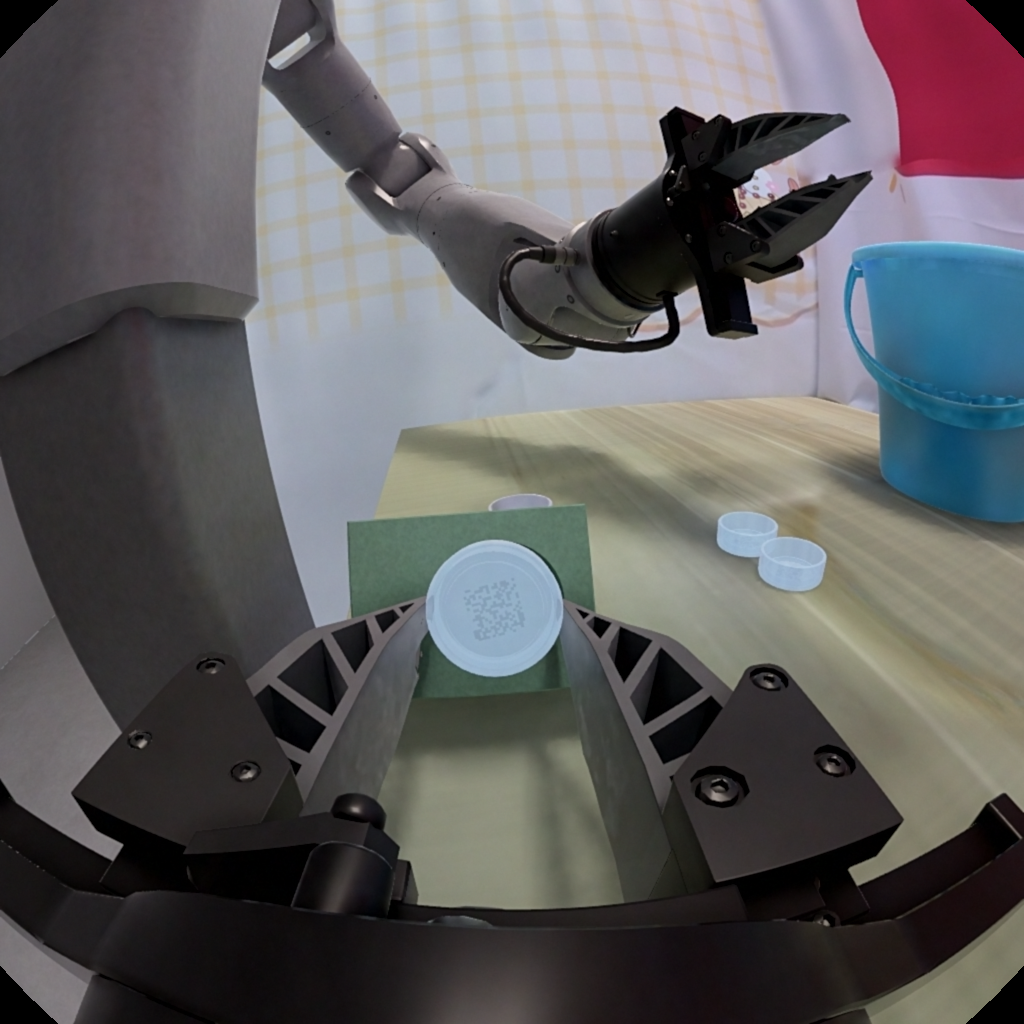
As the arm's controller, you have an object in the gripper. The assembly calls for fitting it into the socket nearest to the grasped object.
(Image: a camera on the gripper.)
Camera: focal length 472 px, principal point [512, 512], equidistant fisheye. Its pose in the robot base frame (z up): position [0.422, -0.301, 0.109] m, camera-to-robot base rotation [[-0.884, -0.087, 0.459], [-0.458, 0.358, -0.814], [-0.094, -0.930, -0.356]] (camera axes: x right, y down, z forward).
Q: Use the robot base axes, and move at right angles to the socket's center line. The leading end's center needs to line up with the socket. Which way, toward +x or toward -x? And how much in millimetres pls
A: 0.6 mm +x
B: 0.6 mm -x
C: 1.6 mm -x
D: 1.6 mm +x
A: C

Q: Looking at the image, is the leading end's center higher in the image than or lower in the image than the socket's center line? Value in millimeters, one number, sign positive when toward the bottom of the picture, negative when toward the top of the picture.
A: -0.1

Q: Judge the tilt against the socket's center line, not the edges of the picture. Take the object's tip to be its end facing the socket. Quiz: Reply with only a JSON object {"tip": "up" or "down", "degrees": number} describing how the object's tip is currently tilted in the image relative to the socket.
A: {"tip": "up", "degrees": 9.0}

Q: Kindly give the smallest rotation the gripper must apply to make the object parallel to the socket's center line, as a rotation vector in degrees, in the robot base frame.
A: [8, 4, 2]

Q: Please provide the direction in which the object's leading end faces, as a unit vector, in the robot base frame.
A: [0.47, -0.80, -0.37]

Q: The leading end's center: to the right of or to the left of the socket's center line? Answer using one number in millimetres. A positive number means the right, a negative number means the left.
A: -1.8

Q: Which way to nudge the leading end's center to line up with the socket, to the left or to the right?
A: right
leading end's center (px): [495, 603]
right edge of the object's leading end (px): [558, 603]
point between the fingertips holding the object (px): [495, 605]
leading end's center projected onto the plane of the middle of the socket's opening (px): [495, 602]
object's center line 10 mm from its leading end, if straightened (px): [494, 604]
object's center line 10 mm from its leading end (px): [494, 610]
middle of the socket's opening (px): [502, 603]
